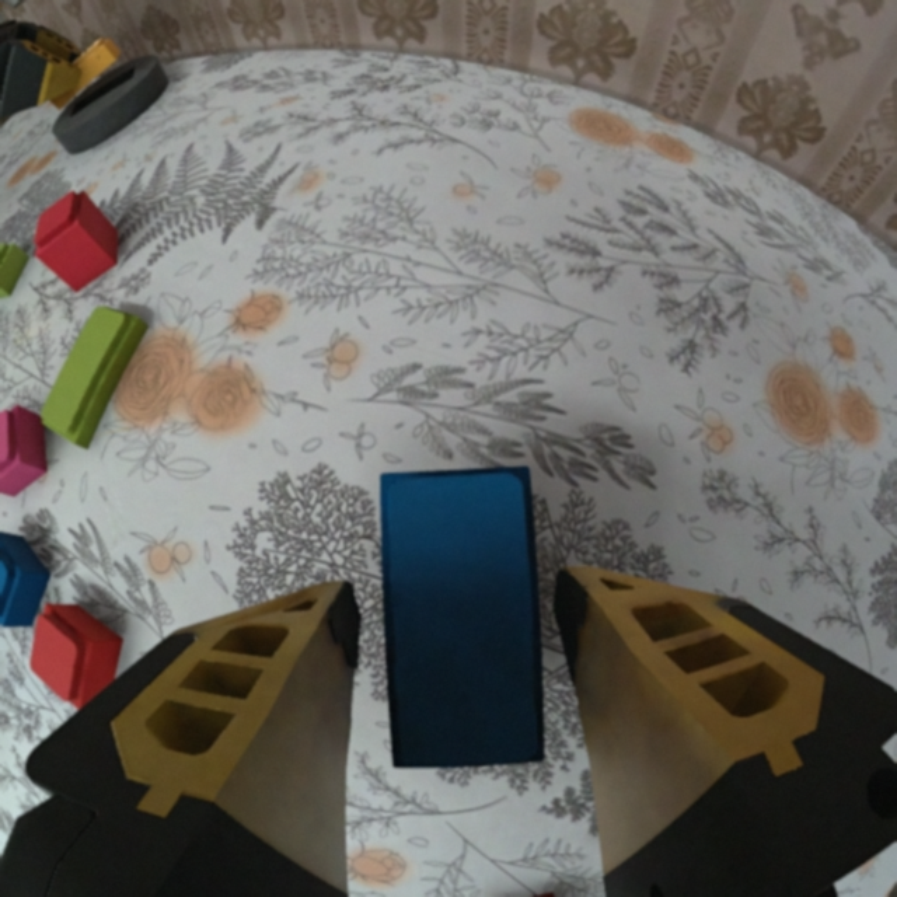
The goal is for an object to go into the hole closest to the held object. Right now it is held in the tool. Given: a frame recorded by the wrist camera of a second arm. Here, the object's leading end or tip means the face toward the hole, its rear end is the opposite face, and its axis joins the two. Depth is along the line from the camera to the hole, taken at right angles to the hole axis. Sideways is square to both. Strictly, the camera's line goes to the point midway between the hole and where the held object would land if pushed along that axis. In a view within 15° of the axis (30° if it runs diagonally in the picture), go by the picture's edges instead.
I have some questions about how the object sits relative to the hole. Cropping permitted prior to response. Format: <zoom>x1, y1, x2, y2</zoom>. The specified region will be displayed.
<zoom>40, 20, 190, 170</zoom>
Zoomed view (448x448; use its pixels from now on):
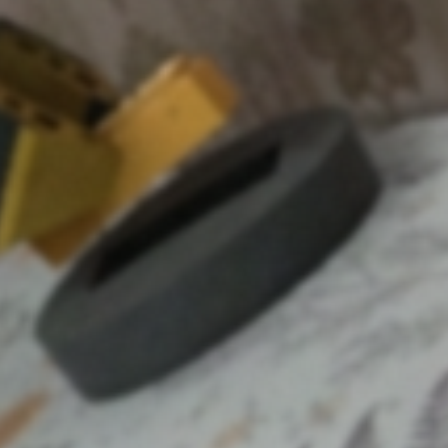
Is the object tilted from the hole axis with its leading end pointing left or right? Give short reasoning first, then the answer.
Leading end at (147, 181)
10 mm back along its center line: (127, 159)
If it were straight, that would be at (131, 156)
The difference has a component of 5.6 px left
At about 3.69 px/mm, that's 5.6 / 3.69 = 1.5 mm
Its rear end leans asin(1.5 / 10) = 9° that way, so its leading end points right
Answer: Right
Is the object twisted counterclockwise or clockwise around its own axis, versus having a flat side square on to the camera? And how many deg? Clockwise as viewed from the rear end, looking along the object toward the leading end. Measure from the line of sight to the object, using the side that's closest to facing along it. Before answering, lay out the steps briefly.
Across its leading end, its midline runs from (66, 256) to (234, 107)
Square to the camera, that would run from (63, 263) to (234, 103)
So it's rolled about 16° clockwise
Answer: Clockwise, 16°
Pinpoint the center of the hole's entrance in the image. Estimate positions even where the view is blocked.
(184, 213)
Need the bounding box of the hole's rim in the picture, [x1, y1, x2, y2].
[86, 139, 283, 295]
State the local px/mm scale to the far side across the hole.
0.8
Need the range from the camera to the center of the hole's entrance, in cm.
47.2 cm
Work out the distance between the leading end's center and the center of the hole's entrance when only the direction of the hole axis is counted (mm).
17.7 mm
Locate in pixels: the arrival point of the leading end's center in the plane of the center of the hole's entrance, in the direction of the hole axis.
(173, 224)
